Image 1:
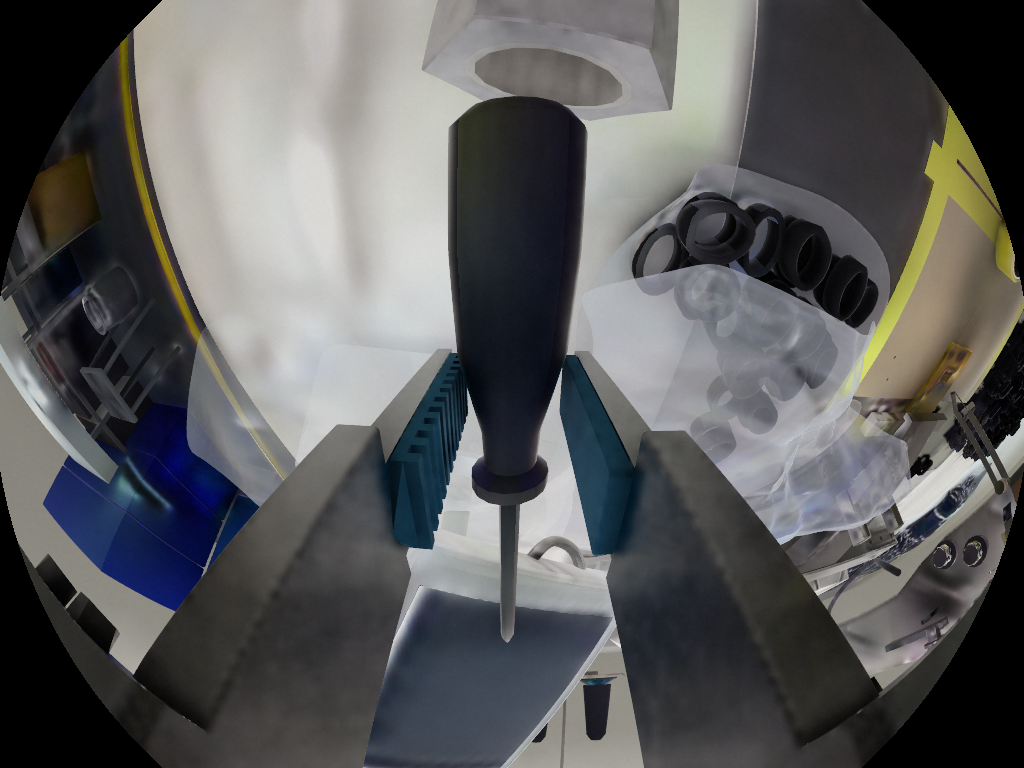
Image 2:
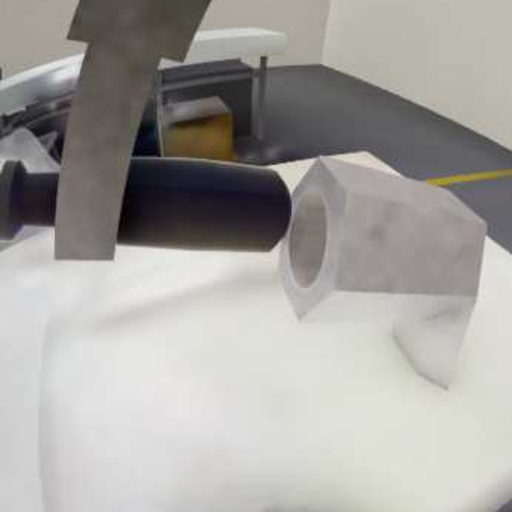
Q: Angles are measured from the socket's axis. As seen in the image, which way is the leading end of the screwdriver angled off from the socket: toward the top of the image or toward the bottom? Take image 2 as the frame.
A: top
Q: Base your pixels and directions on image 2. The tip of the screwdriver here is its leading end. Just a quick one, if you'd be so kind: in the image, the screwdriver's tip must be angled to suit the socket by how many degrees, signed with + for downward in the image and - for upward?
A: +2°
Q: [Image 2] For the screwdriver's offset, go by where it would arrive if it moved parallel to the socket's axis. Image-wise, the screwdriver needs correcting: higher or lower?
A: Lower
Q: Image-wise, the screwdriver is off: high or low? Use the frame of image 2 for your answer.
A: High
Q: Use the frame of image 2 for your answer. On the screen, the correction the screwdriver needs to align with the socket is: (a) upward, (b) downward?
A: (b) downward
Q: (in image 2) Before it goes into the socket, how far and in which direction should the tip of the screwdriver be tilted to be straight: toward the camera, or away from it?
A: 6° toward the camera
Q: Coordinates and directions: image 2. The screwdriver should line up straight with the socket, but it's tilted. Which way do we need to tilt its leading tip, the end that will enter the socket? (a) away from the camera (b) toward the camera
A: b
